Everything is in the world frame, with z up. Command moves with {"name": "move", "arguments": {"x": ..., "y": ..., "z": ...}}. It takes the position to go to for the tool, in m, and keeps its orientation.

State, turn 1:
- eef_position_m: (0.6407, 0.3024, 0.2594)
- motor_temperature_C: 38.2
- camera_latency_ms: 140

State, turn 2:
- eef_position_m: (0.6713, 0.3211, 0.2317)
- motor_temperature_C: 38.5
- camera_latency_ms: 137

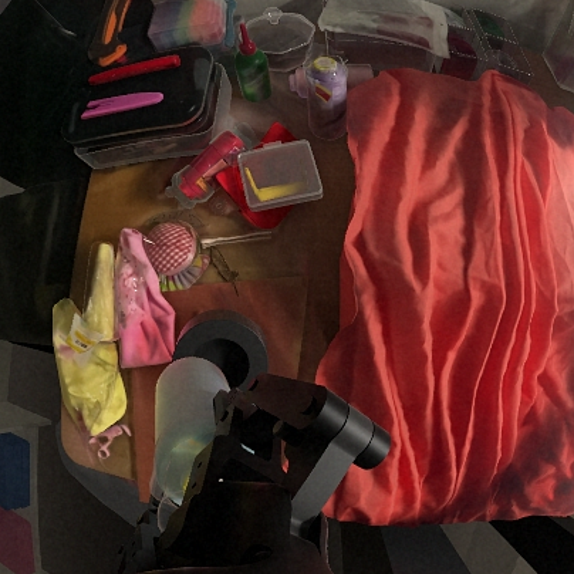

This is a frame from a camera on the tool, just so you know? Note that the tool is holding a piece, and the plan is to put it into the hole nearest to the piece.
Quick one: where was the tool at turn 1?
(0.6407, 0.3024, 0.2594)
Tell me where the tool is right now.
(0.6713, 0.3211, 0.2317)
